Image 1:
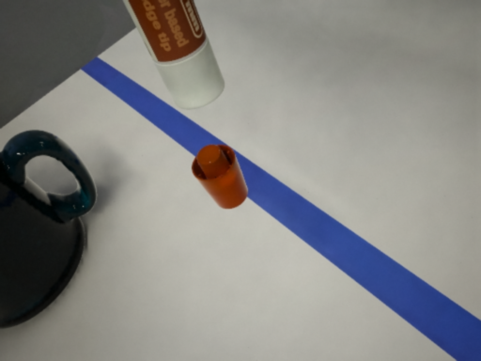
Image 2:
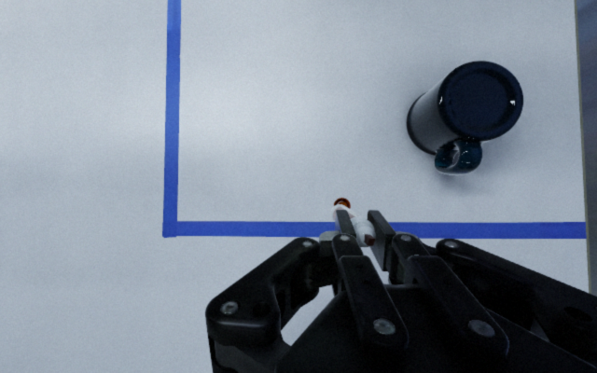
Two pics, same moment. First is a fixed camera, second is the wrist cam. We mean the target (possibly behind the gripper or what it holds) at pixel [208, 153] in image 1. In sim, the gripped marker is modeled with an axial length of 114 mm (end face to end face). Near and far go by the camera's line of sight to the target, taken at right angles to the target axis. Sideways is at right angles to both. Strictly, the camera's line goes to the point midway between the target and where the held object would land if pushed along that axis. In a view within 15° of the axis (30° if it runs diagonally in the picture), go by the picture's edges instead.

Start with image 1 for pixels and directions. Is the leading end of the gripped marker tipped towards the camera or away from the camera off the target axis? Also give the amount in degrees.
4 degrees towards

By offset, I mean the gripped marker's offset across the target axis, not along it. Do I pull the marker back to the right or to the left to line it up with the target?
left

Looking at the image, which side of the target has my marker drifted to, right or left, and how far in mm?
Right, 7.2 mm

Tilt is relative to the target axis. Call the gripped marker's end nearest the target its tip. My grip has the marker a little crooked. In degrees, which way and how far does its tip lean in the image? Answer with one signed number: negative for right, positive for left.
2°

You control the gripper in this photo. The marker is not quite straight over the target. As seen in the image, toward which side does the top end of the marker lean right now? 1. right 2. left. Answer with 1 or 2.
1

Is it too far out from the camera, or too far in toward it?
Too far in toward the camera, 3.8 mm.
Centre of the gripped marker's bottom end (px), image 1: [199, 92]
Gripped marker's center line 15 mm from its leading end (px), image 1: [181, 51]
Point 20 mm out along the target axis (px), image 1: [187, 116]
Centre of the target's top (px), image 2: [342, 206]
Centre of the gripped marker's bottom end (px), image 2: [339, 213]
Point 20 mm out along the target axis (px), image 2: [344, 207]
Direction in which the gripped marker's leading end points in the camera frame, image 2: [0.02, -0.03, 1.00]
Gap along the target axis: 0.0295 m
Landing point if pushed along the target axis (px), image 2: [337, 211]
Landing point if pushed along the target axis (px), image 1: [228, 150]
